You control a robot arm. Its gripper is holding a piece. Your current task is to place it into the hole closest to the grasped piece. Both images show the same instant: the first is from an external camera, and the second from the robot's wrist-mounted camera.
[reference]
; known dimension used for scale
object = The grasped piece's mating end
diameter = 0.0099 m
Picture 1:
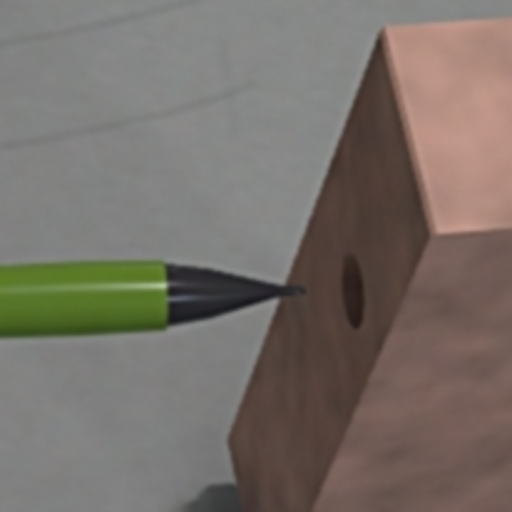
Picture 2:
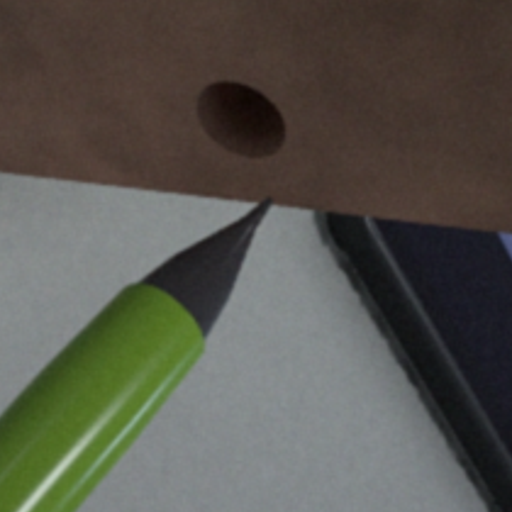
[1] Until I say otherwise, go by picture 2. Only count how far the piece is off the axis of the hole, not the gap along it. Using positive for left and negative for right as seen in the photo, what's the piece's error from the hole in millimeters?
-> -7.1 mm
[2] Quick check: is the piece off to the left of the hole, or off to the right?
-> It's off to the right.
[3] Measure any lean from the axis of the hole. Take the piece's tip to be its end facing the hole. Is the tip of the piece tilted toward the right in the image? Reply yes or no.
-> yes
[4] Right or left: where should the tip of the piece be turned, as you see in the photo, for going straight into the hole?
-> left
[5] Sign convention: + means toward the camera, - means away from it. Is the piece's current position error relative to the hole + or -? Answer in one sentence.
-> The error is +.
